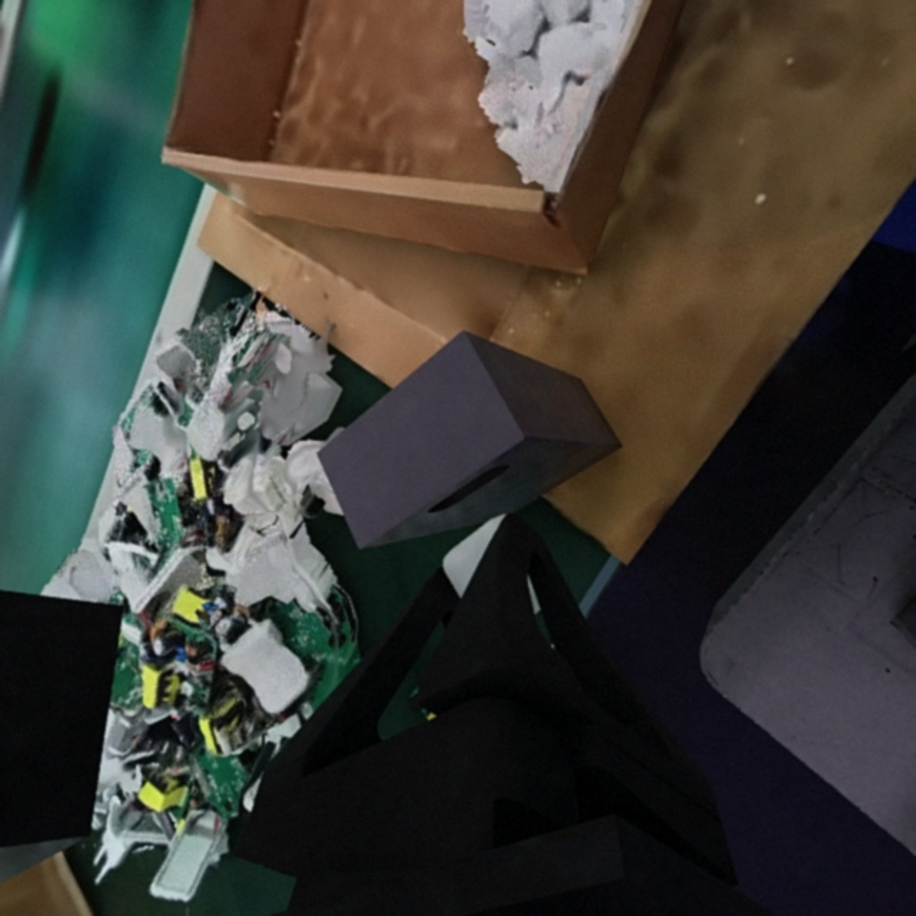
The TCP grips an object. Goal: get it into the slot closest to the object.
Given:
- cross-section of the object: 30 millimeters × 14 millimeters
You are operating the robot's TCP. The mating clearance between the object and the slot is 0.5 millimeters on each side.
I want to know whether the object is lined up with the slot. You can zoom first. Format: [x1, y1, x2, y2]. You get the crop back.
[390, 410, 560, 580]
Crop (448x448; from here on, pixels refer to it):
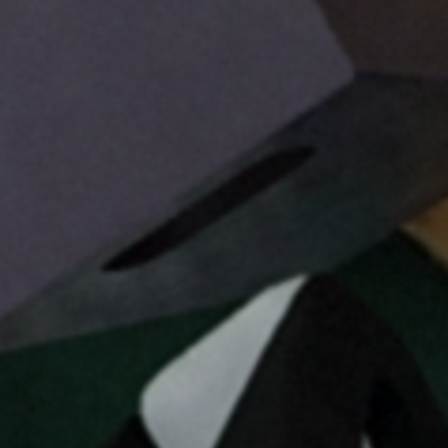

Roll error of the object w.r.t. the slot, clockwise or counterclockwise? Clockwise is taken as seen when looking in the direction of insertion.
counterclockwise

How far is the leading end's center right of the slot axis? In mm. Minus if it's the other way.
-5
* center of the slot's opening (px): (207,211)
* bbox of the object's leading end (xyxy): [137, 267, 308, 386]
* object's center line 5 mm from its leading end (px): (243,363)
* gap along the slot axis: 14 mm
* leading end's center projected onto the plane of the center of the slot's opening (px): (170,229)
